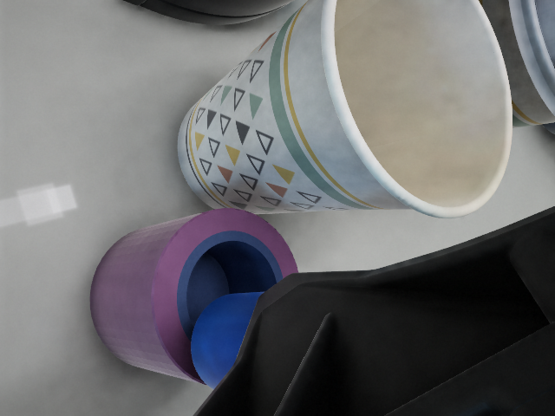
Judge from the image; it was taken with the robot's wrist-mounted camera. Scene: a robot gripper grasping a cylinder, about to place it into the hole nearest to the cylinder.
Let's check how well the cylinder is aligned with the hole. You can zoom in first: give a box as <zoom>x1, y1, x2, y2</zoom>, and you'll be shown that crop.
<zoom>30, 106, 340, 416</zoom>
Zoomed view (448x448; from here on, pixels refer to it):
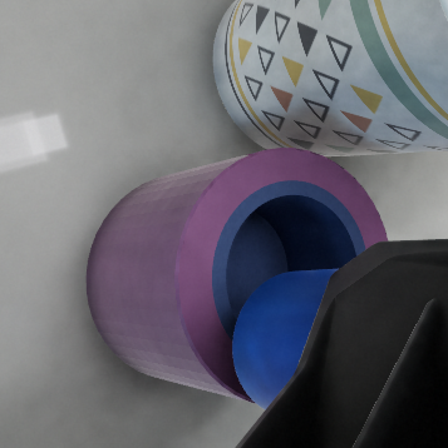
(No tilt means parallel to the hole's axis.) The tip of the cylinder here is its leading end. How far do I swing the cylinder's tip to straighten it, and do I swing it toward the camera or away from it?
3°, toward the camera
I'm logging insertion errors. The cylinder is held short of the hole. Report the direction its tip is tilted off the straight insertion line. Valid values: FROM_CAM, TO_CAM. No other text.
FROM_CAM
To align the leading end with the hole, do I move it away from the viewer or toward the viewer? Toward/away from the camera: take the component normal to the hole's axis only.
away
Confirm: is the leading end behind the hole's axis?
no
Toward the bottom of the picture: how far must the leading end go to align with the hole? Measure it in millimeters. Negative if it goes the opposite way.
-14.7
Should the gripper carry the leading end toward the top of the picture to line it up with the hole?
yes
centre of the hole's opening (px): (296, 273)
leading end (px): (295, 342)
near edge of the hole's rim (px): (225, 267)
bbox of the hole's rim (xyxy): [226, 195, 357, 355]
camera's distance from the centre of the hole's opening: 17.4 cm
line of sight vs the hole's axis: 33°
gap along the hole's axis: 7.1 mm
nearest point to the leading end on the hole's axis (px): (313, 273)
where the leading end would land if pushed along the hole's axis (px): (277, 339)
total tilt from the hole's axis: 3°
